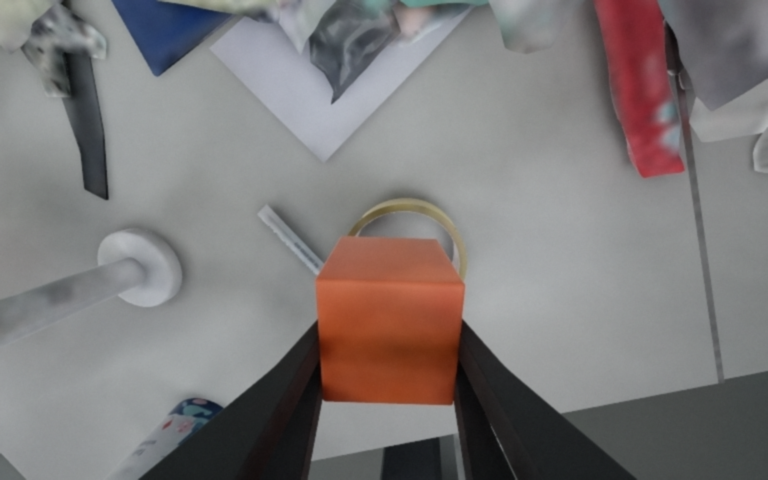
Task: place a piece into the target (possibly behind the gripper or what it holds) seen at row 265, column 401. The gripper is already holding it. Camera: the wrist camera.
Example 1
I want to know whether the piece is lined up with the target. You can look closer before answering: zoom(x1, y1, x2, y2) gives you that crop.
zoom(260, 120, 530, 390)
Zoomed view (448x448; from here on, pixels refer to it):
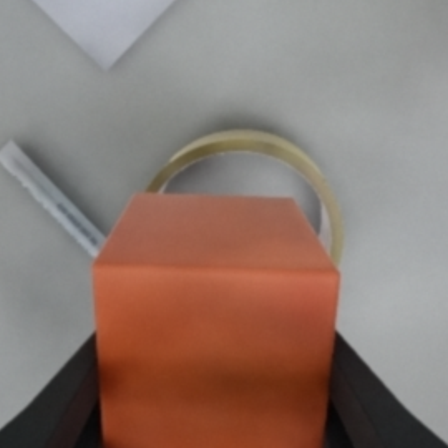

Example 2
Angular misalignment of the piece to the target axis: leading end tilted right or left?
Left

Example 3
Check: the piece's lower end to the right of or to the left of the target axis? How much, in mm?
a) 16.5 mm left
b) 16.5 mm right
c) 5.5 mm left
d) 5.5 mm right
c

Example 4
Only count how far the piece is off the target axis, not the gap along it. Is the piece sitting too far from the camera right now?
No

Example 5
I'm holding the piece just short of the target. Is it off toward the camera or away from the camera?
It's off toward the camera.

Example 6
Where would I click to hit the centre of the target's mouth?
[234, 240]

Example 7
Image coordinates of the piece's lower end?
[211, 272]

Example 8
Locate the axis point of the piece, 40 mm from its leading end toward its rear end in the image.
[210, 351]

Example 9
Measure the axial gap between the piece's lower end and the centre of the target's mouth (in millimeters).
48.9 mm

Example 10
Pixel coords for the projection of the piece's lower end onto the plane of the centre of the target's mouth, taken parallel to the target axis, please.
[225, 219]

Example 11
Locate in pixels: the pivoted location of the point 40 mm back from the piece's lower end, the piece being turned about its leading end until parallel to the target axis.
[191, 350]
